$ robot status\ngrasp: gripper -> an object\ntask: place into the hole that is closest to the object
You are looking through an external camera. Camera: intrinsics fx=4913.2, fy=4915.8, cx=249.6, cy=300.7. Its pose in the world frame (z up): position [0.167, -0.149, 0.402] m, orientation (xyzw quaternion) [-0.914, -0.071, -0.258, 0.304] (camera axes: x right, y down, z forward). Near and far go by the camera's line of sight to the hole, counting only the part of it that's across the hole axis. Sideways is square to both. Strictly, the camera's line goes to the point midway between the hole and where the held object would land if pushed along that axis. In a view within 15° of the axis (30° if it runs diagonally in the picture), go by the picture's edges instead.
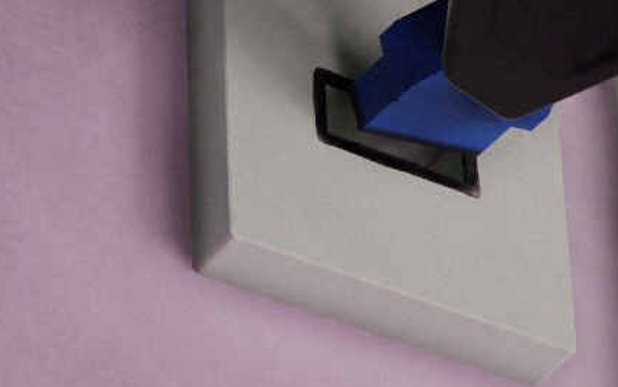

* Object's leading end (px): [413, 121]
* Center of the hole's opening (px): [396, 131]
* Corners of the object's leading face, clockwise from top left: [348, 86], [466, 112], [477, 156], [358, 131]
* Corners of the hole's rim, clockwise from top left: [324, 78], [464, 129], [467, 184], [326, 134]
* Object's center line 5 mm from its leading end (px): [437, 99]
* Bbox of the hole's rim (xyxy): [324, 78, 467, 184]
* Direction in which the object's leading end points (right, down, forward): [-0.56, 0.50, 0.66]
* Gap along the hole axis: 3.0 mm
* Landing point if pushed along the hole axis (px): [400, 135]
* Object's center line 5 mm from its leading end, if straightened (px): [435, 99]
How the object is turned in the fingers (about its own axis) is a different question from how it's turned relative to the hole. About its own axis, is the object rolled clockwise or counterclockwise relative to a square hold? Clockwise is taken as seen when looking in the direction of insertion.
Counterclockwise
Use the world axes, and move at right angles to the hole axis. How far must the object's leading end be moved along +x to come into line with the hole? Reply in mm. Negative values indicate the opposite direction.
-0.5
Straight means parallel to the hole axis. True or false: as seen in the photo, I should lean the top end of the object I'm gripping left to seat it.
True
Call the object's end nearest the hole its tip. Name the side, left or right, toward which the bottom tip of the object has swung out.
left
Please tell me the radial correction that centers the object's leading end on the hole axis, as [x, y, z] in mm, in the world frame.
[-0.5, 0.3, 0.0]
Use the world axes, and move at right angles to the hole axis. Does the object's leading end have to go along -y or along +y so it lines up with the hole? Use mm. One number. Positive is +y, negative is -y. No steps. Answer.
0.3
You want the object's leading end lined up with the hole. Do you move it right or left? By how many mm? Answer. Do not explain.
0.6 mm left
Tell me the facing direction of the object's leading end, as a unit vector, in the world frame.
[-0.05, 0.00, -1.00]
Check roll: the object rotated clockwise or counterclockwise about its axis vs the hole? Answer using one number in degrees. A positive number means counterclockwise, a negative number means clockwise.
11
